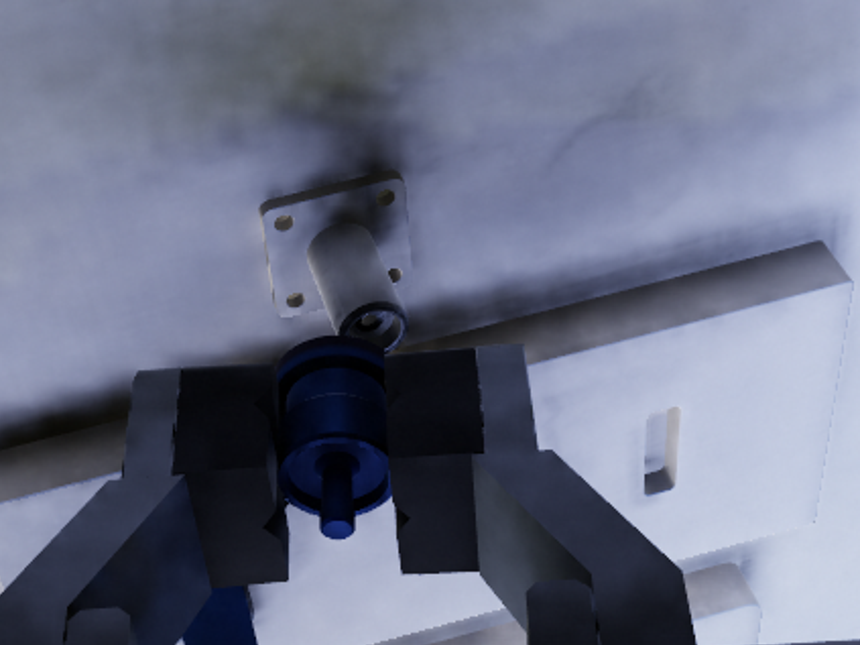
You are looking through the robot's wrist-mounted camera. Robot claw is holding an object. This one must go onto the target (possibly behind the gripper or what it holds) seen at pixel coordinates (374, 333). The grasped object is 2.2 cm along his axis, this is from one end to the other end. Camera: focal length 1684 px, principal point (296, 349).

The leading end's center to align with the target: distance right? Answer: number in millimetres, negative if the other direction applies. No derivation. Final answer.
+5.9
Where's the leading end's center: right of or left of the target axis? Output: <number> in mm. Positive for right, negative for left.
-5.9
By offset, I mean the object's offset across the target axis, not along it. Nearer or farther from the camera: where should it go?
farther
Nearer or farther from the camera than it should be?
nearer
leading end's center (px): (336, 379)
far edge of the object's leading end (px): (353, 423)
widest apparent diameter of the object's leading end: 129 px
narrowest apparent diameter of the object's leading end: 93 px
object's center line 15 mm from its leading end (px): (337, 480)
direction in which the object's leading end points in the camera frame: [0.01, -0.68, 0.73]
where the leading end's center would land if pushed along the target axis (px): (321, 341)
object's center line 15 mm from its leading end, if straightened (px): (373, 477)
